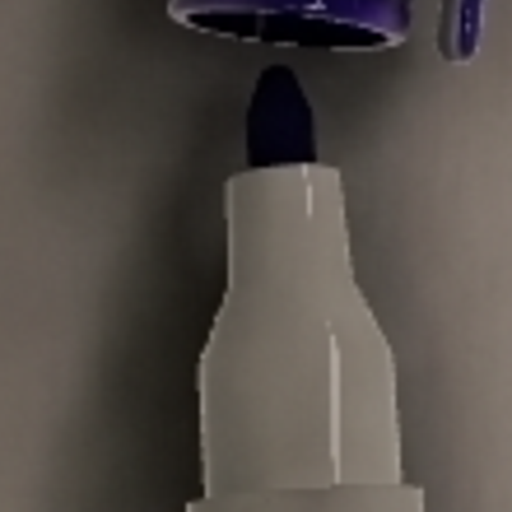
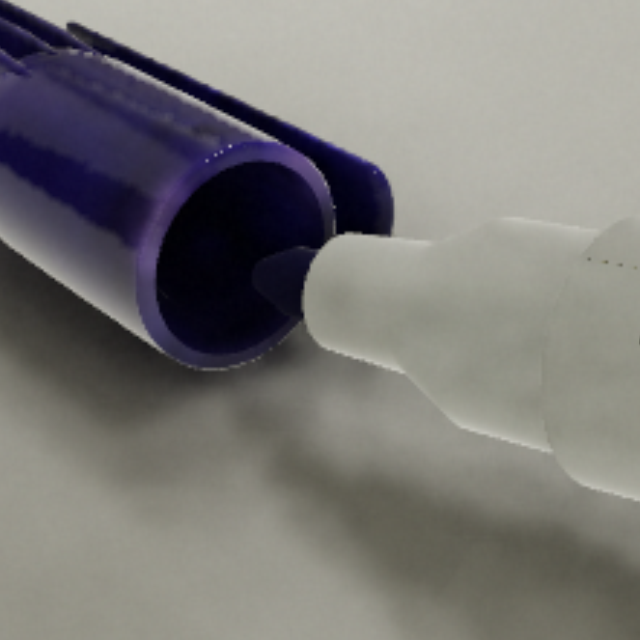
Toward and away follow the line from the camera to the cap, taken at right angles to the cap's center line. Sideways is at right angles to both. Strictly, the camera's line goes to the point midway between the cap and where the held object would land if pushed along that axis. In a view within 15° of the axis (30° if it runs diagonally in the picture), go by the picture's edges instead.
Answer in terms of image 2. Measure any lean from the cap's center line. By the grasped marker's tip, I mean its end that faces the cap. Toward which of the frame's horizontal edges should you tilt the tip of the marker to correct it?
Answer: Toward the top edge
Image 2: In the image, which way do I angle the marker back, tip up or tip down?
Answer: Tip up
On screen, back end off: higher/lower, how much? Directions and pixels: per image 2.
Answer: Higher, 13°
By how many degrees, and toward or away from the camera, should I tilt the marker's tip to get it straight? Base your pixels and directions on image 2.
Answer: 3 degrees, away from the camera.
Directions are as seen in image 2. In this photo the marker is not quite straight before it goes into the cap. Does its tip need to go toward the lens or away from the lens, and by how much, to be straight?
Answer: Away from the lens, 3°
